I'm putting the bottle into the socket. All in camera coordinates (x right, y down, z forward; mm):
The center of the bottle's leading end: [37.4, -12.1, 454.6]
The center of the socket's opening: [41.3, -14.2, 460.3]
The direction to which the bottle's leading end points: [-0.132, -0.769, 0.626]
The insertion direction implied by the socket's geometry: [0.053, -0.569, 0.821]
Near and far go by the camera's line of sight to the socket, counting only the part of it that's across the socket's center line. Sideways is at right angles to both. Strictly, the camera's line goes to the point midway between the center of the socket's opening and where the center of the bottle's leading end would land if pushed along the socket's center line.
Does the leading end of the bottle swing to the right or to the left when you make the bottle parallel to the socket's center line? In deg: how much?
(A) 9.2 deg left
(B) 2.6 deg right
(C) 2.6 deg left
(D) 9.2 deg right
D
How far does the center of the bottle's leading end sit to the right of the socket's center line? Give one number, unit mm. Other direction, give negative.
-3
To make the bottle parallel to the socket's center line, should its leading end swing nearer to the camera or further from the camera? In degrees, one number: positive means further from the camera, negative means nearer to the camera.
16.9
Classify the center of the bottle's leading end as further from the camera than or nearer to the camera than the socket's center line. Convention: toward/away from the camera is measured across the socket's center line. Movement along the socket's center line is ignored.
nearer
